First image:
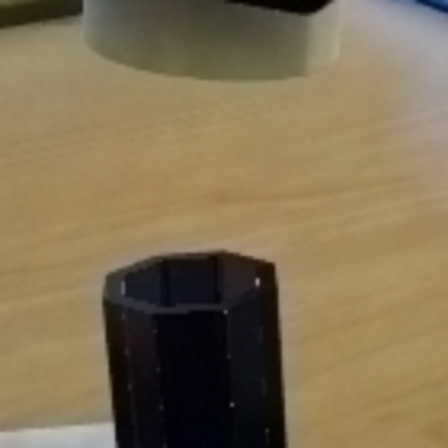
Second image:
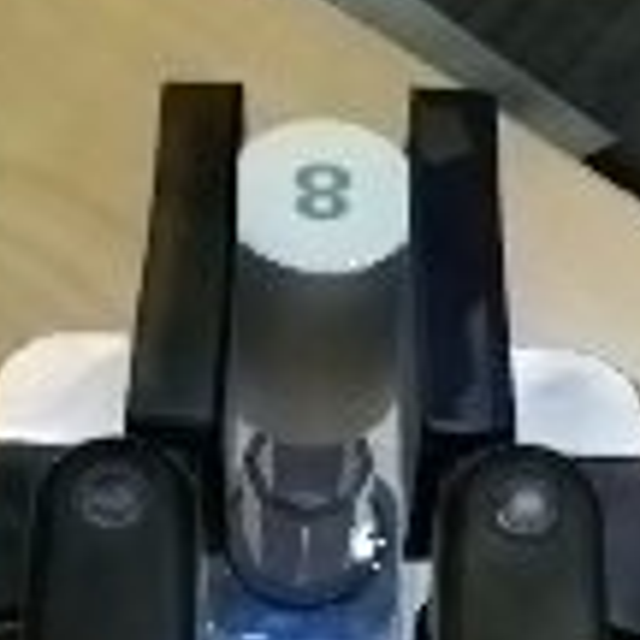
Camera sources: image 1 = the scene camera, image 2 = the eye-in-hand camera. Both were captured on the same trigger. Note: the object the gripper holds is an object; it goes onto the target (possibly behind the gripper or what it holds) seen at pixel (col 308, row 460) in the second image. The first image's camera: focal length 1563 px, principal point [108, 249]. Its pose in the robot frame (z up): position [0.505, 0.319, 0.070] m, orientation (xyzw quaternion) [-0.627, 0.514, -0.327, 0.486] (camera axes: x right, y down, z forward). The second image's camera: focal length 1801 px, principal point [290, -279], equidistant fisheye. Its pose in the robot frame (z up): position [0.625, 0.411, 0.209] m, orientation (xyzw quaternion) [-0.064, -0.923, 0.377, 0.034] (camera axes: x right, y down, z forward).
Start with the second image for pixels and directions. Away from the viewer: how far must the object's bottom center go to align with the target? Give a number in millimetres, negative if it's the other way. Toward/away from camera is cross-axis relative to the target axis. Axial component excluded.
-2.7
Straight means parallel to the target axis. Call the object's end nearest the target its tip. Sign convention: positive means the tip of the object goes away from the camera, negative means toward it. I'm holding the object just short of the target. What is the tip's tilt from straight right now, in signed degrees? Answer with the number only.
-10
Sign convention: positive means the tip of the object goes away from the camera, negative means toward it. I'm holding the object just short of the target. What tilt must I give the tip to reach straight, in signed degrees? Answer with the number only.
10
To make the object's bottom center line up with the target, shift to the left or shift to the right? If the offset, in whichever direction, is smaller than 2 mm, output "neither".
neither
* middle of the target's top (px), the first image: [190, 280]
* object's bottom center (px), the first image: [209, 46]
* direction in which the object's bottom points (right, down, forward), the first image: [-0.06, 0.92, 0.39]
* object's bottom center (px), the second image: [311, 370]
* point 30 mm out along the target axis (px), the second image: [316, 341]
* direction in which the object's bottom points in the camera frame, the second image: [-0.03, 0.81, 0.59]
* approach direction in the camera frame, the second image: [-0.01, 0.70, 0.71]
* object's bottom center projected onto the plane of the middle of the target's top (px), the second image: [307, 436]
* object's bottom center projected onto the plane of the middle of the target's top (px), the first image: [225, 282]
